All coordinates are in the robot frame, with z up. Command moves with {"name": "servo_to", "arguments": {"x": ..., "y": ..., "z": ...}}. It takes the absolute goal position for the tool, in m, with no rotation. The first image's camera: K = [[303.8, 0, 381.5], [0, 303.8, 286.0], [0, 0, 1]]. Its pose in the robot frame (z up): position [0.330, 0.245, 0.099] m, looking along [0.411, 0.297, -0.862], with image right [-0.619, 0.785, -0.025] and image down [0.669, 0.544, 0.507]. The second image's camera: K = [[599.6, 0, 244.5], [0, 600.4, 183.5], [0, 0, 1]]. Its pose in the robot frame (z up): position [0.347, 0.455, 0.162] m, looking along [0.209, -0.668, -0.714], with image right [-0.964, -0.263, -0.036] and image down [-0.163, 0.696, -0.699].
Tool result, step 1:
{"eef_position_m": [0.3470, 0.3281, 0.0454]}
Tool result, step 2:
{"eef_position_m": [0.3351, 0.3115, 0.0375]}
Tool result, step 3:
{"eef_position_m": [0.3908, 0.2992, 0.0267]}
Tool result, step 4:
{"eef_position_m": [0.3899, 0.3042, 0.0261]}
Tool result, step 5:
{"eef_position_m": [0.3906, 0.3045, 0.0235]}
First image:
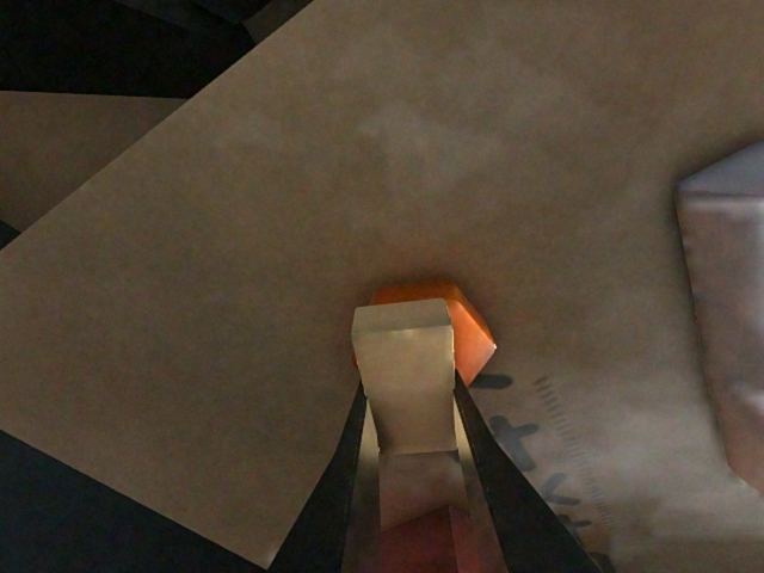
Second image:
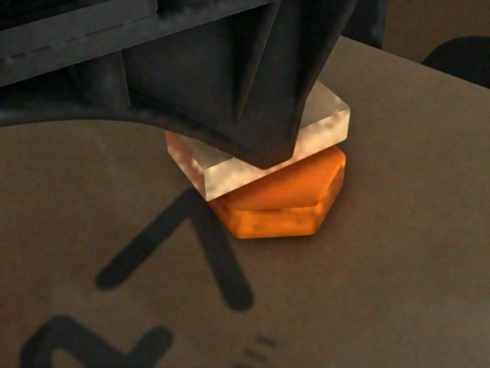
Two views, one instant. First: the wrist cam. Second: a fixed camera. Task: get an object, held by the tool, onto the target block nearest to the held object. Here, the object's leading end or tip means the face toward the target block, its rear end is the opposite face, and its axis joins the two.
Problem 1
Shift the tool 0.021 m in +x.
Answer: {"name": "servo_to", "arguments": {"x": 0.4116, "y": 0.3045, "z": 0.0235}}
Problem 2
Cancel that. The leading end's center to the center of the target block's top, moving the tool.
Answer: {"name": "servo_to", "arguments": {"x": 0.3853, "y": 0.3068, "z": 0.0205}}
